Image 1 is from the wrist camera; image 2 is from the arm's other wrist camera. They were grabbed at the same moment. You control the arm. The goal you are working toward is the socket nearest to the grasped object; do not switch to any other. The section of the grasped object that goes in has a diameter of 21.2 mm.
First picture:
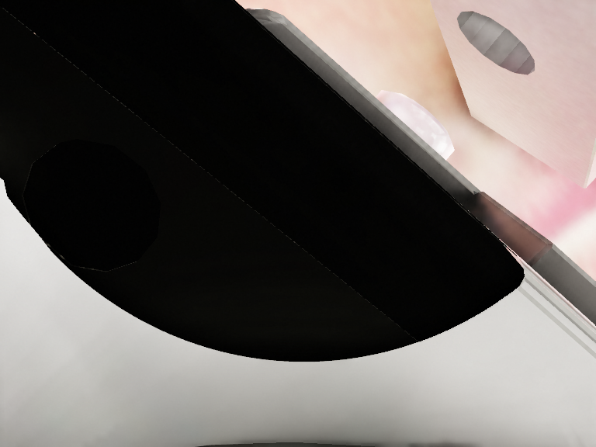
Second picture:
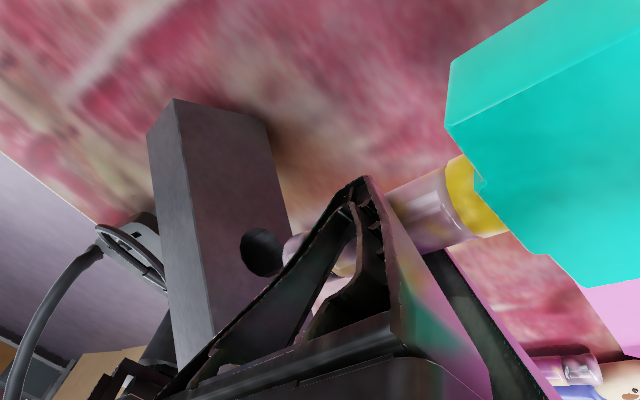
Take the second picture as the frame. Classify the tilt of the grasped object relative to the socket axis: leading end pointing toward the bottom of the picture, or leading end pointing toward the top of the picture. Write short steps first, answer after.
Leading end at [302, 262]
50 mm back along its center line: [412, 219]
If it were straight, that would be at [411, 209]
The difference has a component of 9.1 px toward the bottom of the picture
At about 3.52 px/mm, that's 9.1 / 3.52 = 2.6 mm
Its rear end leans asin(2.6 / 50) = 3° that way, so its leading end points toward the top of the picture
=> up
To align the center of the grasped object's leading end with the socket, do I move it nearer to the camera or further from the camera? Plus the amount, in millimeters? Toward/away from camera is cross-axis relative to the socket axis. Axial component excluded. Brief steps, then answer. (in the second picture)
The second picture: leading end at [302, 262], socket at [262, 251]
The first picture: leading end at [421, 116], socket at [494, 43]
Let g be the gap along the axis, d the offset away from the second picture's camera, and s the offset downward in the second picture
s ≈ 11.2 mm
In the second picture it looks 10.7 mm out along the axis: 0.64 g + 0.77 d - 0.04 s = 10.7
In the first picture it looks 20.2 mm out along the axis: 0.94 g + 0.22 d - 0.25 s = 20.2
Solving: g = 26.2 mm, d = -7.3 mm
=> 7.3 mm further
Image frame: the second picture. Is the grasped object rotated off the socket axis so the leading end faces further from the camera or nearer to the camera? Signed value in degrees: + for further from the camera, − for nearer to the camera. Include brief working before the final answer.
If it were straight, the grasped object would be seen about 44° from end-on
It's seen about 42° from end-on
Its rear end leans 44 - 42 = 2° nearer to the camera, so its leading end points further from the camera
=> +2
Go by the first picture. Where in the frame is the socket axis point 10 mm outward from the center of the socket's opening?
[466, 77]
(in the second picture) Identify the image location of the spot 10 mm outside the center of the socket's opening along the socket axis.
[276, 244]
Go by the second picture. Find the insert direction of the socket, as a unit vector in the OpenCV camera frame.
[-0.66, 0.41, 0.63]
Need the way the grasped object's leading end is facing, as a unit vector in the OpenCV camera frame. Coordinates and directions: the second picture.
[-0.66, 0.35, 0.66]
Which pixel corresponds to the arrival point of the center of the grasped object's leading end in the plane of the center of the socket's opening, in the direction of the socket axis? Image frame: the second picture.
[263, 281]
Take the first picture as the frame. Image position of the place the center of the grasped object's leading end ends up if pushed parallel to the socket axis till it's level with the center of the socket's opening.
[501, 20]
